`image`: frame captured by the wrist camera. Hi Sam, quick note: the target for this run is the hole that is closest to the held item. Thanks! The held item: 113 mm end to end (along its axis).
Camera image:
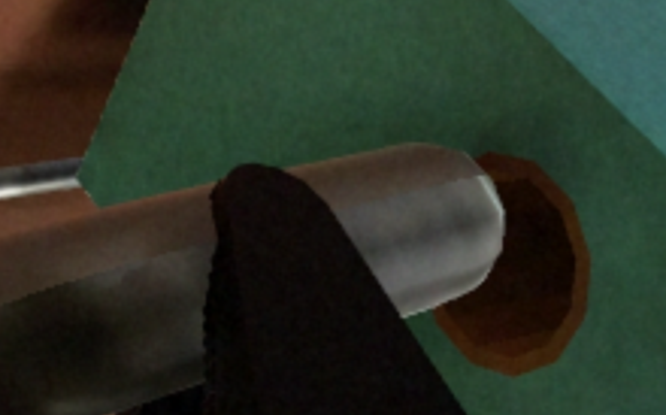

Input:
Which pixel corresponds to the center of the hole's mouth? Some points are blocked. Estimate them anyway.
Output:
(501, 264)
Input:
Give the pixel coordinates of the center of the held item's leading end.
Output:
(459, 215)
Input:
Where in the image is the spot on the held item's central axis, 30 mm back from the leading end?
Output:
(159, 293)
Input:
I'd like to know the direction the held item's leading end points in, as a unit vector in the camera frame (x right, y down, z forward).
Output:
[0.62, -0.19, 0.76]
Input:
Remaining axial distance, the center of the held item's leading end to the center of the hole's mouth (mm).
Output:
5.0 mm
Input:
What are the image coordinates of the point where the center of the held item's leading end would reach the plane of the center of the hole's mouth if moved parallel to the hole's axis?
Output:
(500, 209)
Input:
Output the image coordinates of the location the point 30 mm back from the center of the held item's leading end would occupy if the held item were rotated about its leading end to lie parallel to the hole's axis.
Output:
(145, 259)
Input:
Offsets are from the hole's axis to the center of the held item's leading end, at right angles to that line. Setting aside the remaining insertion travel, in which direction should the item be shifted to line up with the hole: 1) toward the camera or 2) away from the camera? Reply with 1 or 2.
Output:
2
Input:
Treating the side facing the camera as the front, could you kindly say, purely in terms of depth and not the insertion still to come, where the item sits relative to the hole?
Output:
In front of it
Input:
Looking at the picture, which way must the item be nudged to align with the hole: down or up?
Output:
Down
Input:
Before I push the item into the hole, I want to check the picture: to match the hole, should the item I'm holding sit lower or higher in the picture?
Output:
lower
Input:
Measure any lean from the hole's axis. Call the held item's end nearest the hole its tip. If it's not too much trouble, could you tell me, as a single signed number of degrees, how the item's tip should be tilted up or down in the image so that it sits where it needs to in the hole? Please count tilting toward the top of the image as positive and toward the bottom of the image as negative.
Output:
-4°
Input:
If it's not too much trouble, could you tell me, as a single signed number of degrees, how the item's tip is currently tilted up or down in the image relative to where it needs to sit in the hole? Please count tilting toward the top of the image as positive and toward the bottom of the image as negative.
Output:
+4°
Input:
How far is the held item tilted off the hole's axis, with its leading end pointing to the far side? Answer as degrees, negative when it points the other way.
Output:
2
